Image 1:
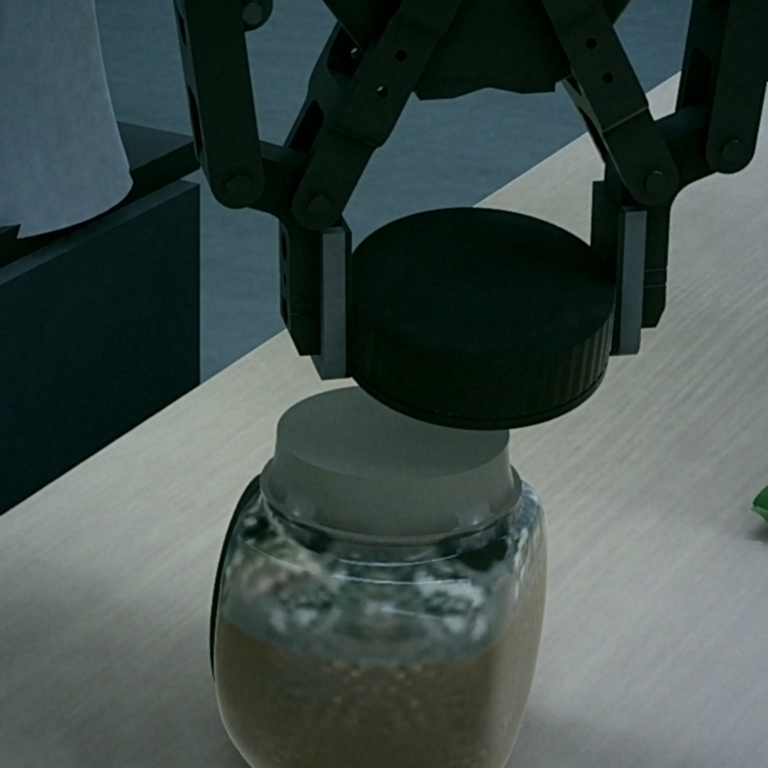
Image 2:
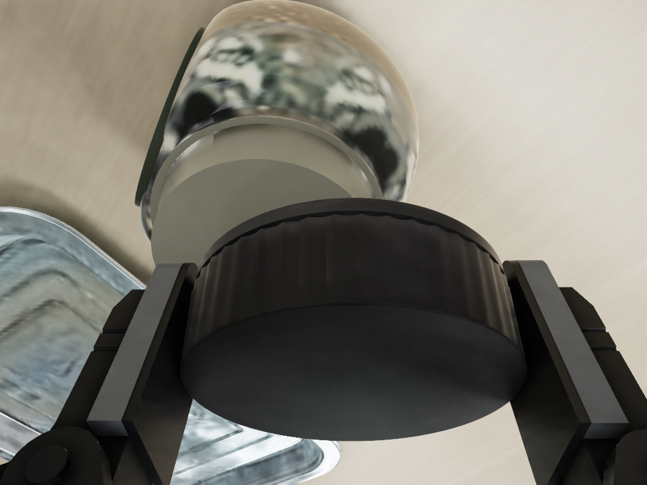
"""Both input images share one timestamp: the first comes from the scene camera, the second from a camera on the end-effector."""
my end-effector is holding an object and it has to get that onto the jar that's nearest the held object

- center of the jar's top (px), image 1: (393, 430)
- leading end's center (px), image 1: (473, 348)
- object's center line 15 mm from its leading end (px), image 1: (478, 296)
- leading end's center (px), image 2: (348, 300)
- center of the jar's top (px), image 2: (265, 259)
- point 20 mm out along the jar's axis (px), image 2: (256, 319)
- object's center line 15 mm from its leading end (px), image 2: (349, 367)
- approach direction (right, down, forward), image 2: [0.00, -0.61, 0.79]
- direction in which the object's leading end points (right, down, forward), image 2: [0.01, -0.78, 0.62]
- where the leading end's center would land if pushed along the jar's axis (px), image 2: (344, 247)
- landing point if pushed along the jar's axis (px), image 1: (470, 419)

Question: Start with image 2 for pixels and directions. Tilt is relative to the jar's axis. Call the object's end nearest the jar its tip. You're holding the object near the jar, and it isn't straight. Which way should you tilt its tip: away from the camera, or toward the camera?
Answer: away

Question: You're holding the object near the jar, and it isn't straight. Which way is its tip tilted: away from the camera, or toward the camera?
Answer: toward

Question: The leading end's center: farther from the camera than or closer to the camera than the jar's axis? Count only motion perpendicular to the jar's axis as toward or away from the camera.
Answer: closer

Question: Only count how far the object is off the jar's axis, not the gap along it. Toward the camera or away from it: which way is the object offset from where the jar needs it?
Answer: Toward

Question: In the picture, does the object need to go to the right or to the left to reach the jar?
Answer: It needs to go to the left.
